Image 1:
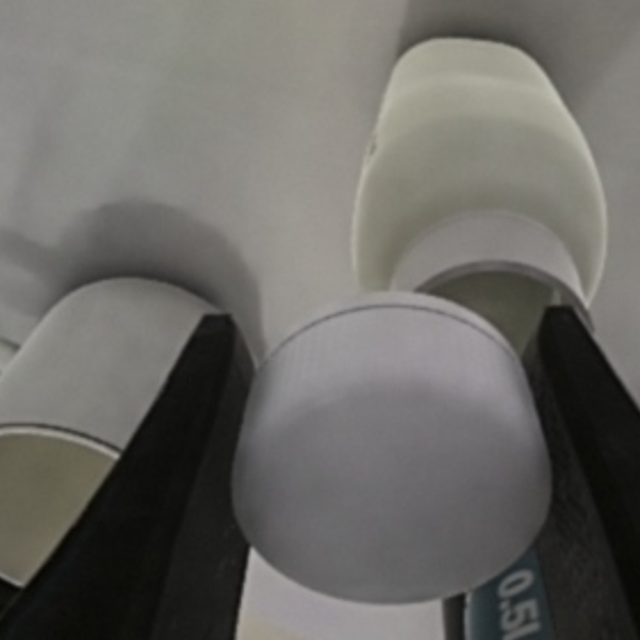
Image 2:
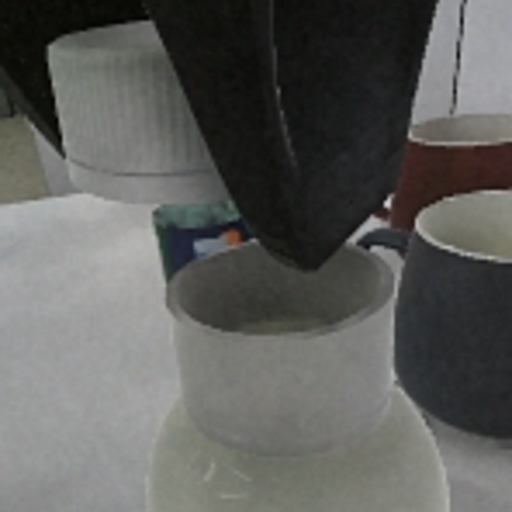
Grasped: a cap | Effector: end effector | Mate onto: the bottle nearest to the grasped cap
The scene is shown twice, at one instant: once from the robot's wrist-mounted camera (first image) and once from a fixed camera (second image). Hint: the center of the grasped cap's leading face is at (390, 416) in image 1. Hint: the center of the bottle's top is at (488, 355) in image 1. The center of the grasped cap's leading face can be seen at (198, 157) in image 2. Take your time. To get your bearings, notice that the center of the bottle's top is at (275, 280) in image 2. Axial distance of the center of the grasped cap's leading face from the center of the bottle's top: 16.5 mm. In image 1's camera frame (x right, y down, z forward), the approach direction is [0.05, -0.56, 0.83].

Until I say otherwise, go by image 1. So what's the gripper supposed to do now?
Swing the cap's back end 4 deg to the left, pivoting on its leading end. Shift the cap 15 mm to the right and 1 mm further from the camera. Then slide it straight on.
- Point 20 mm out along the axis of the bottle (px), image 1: (498, 437)
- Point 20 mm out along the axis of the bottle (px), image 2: (266, 142)
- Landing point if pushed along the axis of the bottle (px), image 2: (211, 257)
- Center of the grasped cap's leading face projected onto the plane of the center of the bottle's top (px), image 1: (396, 352)
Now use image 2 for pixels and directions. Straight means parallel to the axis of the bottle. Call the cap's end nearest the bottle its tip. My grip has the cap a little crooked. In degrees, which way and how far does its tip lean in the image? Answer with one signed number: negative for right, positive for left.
4°
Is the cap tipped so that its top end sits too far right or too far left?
right
